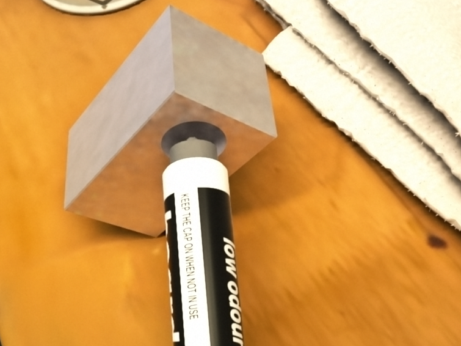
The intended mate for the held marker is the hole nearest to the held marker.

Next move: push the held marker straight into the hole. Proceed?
No. Swing the held marker's tail end 11° nearer to the camera, pivoting on its leading end. Shift the held marker 3.1 mm further from the camera. Then push it straight in.
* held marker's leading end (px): (192, 137)
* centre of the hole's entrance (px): (193, 143)
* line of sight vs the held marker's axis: 61°
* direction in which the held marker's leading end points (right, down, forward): [-0.08, -0.92, 0.38]
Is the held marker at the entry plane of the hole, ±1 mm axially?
yes
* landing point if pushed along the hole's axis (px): (192, 136)
